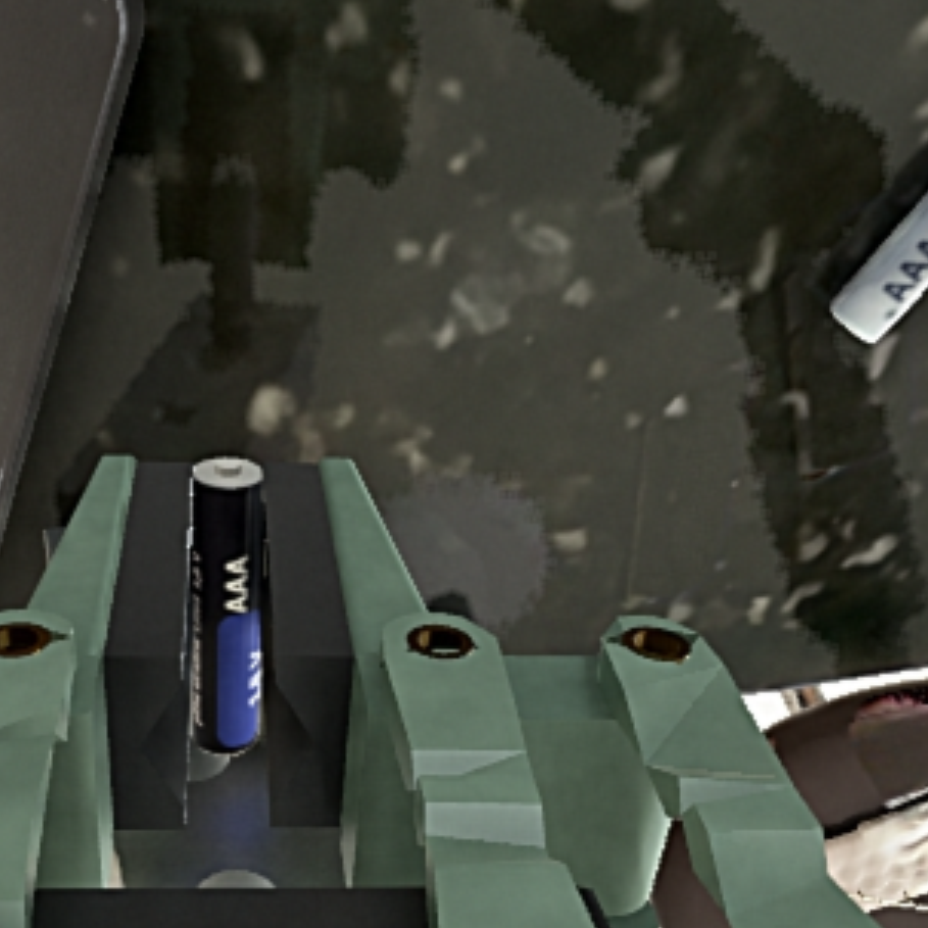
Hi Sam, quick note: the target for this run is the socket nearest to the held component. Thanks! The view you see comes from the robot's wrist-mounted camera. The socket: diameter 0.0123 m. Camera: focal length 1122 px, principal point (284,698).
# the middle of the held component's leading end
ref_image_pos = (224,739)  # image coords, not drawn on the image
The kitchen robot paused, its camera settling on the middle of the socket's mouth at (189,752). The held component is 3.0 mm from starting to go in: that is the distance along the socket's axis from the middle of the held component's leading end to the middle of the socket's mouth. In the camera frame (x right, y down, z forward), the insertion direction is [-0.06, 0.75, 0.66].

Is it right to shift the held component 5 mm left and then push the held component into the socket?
Not yet. Swing the held component's rear end 8° to the near side, pivoting on its leading end. Then make that move, and push it straight in.
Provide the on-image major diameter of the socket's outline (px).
80 px
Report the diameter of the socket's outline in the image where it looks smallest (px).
56 px
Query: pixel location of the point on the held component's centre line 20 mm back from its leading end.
(226,625)
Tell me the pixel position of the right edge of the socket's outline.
(230,753)
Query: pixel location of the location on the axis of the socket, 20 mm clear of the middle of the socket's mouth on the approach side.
(191,652)
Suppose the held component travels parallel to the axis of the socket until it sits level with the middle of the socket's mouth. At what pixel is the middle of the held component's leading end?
(224,753)
